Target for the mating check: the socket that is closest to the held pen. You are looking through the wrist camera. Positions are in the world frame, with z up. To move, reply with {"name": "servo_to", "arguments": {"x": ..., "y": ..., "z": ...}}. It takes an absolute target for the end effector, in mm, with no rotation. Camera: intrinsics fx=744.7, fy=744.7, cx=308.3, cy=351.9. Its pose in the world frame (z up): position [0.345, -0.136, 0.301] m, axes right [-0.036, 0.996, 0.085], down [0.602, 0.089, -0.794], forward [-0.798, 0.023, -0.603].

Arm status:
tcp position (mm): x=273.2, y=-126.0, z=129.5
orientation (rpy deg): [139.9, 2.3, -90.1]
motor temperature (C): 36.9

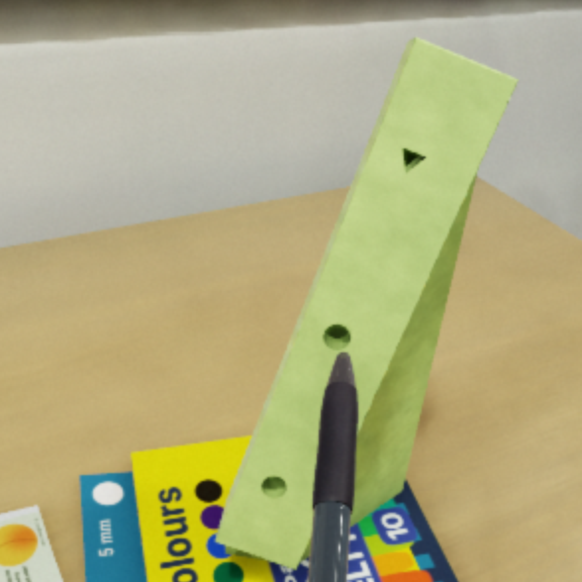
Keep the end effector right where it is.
{"name": "servo_to", "arguments": {"x": 273.2, "y": -126.0, "z": 129.5}}
